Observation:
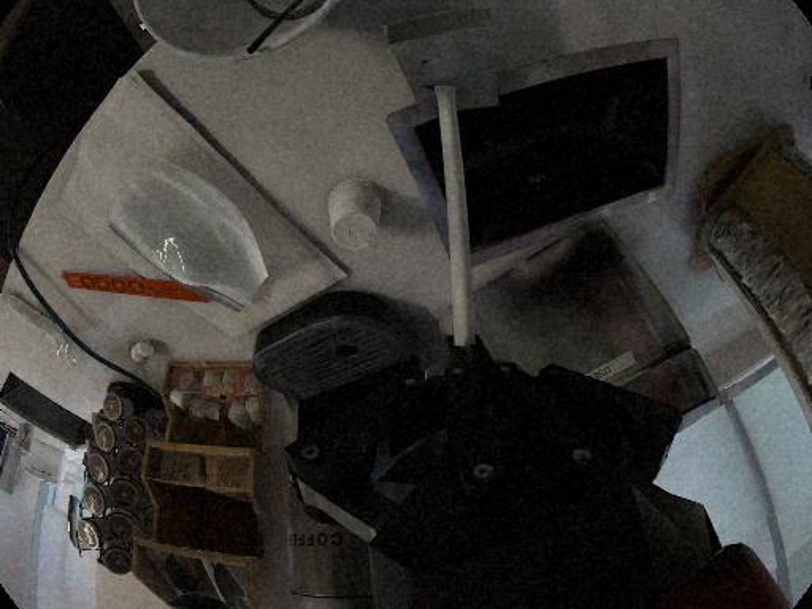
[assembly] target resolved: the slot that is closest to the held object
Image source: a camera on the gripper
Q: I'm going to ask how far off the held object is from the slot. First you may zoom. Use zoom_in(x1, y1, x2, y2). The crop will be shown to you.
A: zoom_in(370, 20, 530, 180)
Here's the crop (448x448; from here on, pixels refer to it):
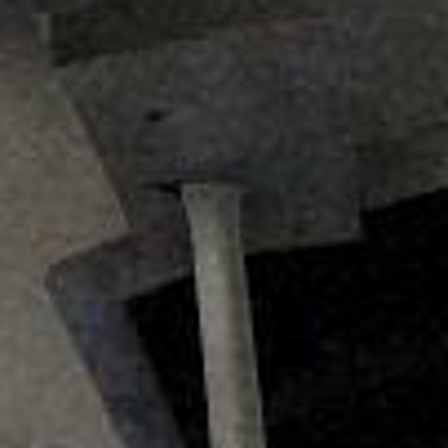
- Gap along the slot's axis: 2.3 mm

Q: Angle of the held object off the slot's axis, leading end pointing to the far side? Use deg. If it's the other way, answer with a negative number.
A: 4
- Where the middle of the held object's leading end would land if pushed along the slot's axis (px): [209, 175]
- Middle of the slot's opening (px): [179, 188]

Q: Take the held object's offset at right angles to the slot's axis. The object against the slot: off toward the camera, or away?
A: toward the camera

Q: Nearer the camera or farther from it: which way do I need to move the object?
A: Farther from it.
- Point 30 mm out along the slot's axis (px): [194, 303]
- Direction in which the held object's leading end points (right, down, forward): [-0.04, -1.00, 0.08]
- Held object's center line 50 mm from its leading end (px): [233, 383]
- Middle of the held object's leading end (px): [210, 184]
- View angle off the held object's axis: 49°
